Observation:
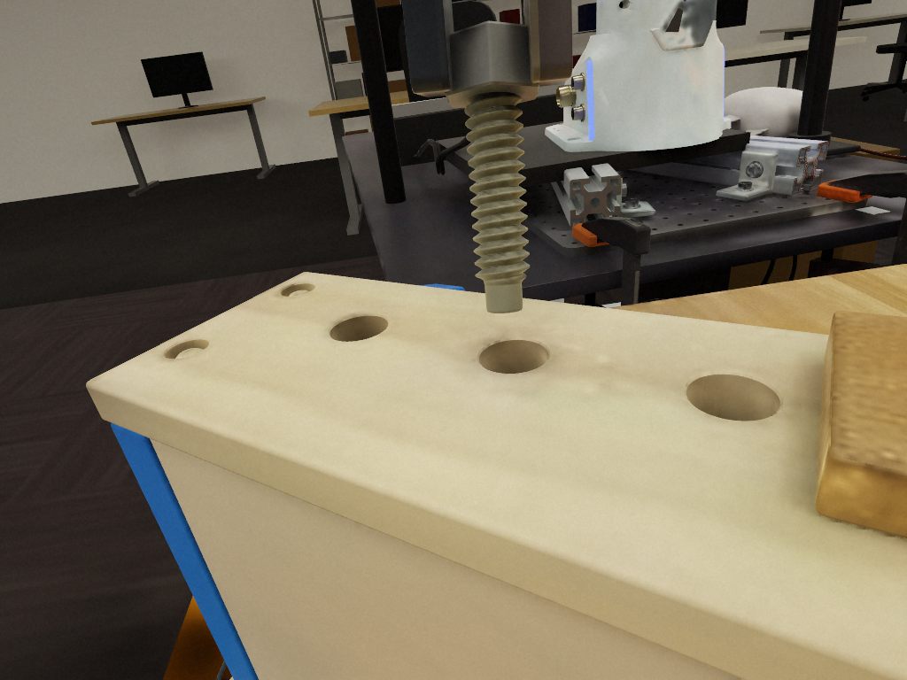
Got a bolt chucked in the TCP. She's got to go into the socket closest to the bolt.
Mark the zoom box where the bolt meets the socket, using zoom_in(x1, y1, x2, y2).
zoom_in(340, 100, 680, 440)
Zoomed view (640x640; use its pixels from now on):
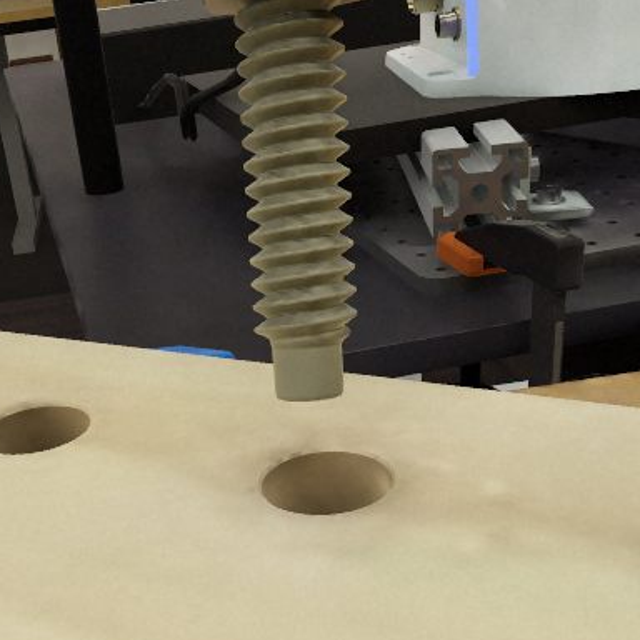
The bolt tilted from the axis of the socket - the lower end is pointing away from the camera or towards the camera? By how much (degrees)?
towards, 17°
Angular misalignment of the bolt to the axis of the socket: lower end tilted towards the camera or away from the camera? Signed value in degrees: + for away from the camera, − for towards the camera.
-17
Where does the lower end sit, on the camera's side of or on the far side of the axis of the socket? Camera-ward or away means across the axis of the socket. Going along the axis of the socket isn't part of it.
far side
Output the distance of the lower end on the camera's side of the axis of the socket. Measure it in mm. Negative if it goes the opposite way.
-4.7
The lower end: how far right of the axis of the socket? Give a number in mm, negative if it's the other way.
-1.0
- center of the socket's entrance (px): (325, 479)
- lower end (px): (309, 397)
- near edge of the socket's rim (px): (328, 513)
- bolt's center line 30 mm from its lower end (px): (293, 108)
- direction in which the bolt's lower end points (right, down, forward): [0.07, 0.98, 0.17]
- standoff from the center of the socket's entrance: 7.6 mm
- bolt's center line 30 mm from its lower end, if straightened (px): (286, 111)
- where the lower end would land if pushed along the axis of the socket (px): (314, 459)
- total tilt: 17°
